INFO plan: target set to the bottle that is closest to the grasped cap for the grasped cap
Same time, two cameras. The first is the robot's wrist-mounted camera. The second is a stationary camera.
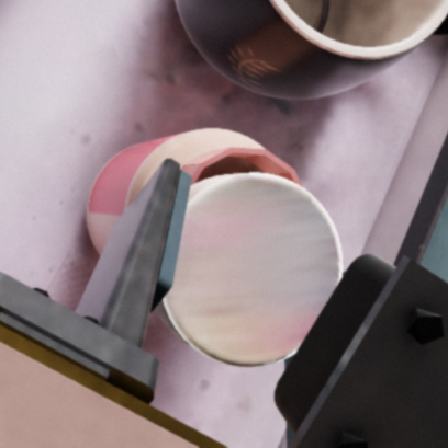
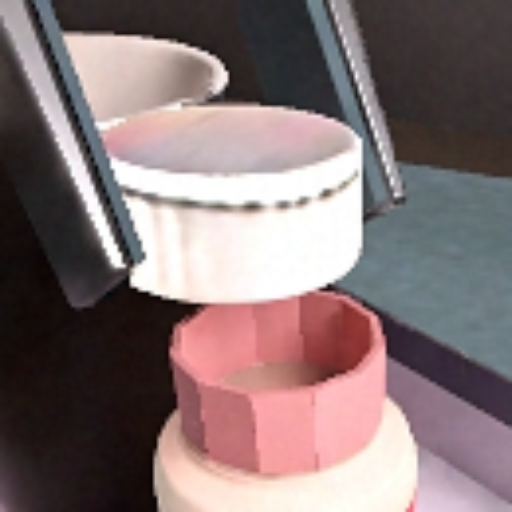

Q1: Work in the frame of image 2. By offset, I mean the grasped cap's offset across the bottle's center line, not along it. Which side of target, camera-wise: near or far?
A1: Far.

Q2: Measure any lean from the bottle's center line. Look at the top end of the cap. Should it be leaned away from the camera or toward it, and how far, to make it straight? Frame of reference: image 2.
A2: Toward the camera, 2 degrees

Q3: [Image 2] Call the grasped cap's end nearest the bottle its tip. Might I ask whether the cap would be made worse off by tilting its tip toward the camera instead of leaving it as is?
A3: Yes

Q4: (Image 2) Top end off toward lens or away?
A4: away

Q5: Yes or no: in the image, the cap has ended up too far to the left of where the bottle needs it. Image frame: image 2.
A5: Yes

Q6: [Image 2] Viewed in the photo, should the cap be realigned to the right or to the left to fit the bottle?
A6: Right

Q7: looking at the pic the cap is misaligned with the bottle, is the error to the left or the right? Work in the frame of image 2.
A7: to the left
